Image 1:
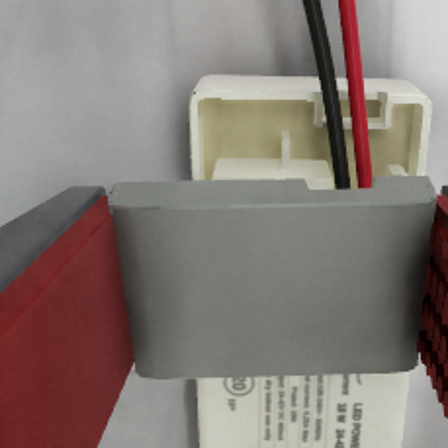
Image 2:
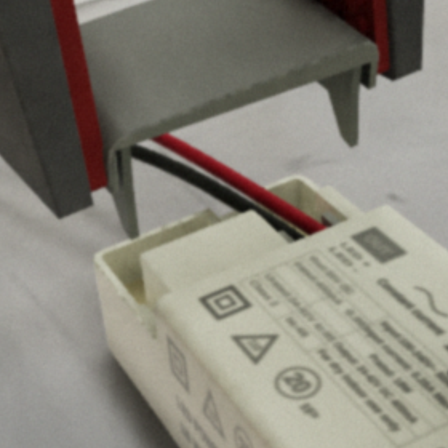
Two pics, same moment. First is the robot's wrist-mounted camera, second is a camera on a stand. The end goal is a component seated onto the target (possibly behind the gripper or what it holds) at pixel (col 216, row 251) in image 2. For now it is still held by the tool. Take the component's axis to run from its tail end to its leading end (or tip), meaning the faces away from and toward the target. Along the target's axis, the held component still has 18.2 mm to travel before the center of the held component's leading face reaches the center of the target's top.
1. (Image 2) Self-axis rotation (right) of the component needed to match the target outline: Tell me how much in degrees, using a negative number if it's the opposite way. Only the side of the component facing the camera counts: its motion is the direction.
-2

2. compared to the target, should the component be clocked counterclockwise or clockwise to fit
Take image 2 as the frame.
clockwise
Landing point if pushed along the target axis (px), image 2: (215, 249)
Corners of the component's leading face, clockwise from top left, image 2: (56, 149), (268, 68), (358, 144), (130, 240)
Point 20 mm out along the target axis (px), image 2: (204, 137)

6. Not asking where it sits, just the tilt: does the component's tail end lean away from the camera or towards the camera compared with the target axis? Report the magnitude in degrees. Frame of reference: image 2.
7 degrees towards

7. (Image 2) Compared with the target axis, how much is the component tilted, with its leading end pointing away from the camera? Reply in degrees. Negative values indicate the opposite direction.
7

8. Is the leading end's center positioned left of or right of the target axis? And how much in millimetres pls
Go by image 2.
0 mm

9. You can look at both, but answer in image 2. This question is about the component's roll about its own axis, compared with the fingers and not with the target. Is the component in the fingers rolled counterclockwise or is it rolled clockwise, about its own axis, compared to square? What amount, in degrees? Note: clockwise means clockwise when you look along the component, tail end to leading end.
1 degree counterclockwise
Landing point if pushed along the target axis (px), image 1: (272, 213)

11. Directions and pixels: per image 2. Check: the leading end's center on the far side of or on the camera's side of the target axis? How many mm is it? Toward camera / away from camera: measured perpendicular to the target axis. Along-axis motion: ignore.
0 mm

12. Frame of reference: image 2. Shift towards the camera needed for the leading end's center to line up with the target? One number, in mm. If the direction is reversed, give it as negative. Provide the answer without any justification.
0
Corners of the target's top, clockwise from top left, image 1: (210, 175), (334, 177), (330, 253), (212, 252)

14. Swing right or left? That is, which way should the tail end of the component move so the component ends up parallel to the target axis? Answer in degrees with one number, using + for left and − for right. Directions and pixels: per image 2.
4
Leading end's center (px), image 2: (205, 147)
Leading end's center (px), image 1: (273, 247)
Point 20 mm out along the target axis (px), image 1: (273, 254)
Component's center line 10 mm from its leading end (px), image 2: (203, 89)
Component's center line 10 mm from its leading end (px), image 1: (274, 280)
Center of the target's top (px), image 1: (272, 215)
